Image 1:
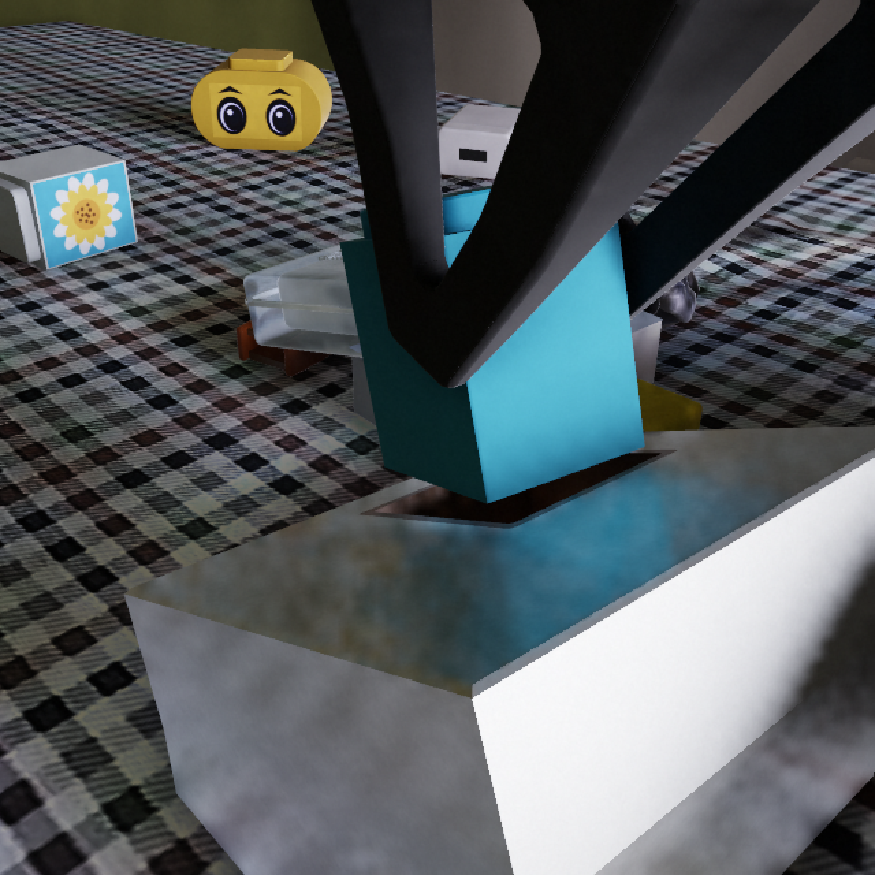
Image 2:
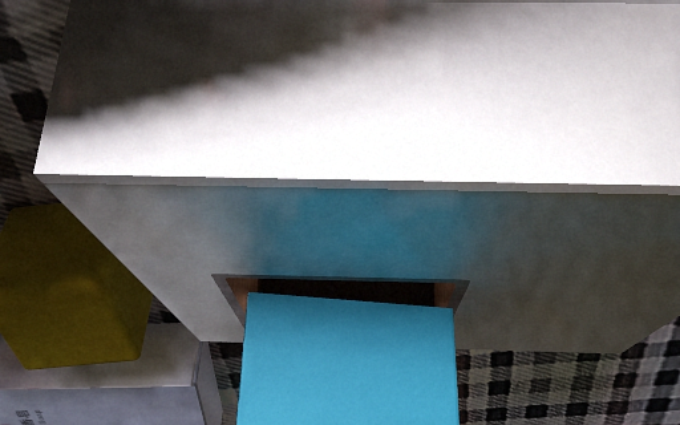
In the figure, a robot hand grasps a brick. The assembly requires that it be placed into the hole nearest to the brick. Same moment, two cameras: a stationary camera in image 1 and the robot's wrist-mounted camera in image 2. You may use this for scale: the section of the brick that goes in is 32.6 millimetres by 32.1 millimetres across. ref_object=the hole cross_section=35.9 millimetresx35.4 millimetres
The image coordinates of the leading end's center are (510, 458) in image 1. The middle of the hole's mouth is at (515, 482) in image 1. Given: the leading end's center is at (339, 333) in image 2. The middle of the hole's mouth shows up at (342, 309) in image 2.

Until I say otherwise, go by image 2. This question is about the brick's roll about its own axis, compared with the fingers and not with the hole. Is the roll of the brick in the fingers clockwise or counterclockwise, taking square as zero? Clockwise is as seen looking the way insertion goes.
Clockwise

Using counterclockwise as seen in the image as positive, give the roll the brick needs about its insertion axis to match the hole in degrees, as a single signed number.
8

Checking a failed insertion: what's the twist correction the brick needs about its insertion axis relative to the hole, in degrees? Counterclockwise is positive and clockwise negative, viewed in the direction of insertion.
8°

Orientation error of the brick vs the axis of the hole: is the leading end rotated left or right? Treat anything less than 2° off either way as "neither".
neither

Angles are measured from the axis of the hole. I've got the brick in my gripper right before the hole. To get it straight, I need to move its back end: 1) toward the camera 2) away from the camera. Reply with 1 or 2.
2

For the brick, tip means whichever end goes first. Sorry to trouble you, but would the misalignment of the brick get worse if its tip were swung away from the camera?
Yes

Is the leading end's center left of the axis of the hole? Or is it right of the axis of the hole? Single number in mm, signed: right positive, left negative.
0
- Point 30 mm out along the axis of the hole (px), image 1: (475, 305)
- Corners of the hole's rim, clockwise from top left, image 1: (370, 512), (517, 452), (665, 452), (511, 523)
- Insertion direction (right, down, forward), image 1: [0.22, 0.96, 0.16]
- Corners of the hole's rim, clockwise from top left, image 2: (220, 277), (456, 283), (437, 335), (255, 330)
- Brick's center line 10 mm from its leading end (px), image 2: (337, 391)
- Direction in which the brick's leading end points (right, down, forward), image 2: [0.03, -0.87, 0.48]
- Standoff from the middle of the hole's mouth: 4 mm
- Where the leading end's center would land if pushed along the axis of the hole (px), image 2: (340, 309)
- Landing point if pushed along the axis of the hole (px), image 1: (516, 482)
